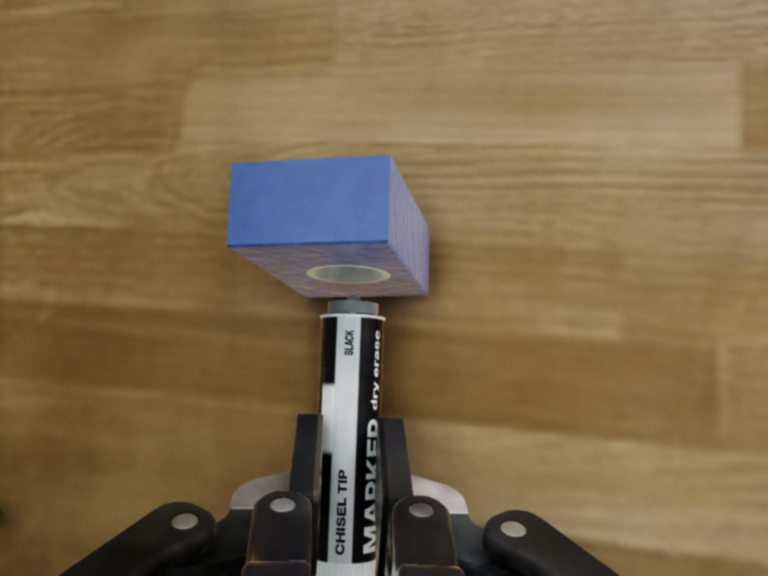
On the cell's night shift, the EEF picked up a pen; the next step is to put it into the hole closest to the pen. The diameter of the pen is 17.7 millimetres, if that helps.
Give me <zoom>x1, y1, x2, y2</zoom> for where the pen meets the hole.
<zoom>160, 190, 510, 540</zoom>
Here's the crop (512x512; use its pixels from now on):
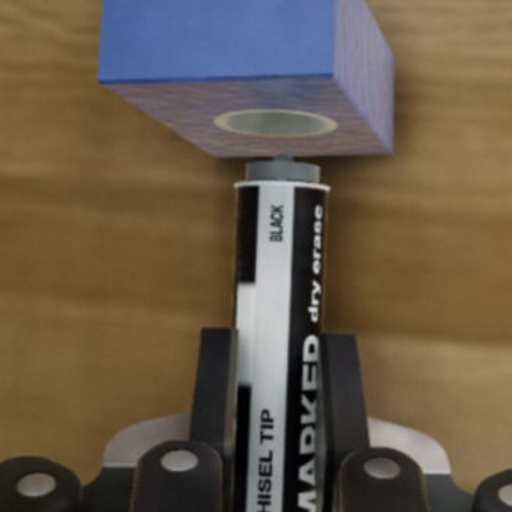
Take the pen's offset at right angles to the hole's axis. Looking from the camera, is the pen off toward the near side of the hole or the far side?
Far side
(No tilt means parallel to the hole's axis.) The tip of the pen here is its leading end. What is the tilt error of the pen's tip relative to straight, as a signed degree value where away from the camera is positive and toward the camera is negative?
-4°
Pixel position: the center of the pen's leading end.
(283, 152)
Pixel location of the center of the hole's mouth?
(275, 124)
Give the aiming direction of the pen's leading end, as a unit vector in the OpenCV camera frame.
[0.03, -0.99, 0.14]
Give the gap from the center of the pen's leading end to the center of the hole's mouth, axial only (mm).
4.0
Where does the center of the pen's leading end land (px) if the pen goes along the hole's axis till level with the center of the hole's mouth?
(284, 131)
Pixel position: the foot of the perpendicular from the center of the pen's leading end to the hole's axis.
(274, 145)
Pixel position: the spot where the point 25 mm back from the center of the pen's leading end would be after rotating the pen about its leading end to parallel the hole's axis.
(278, 286)
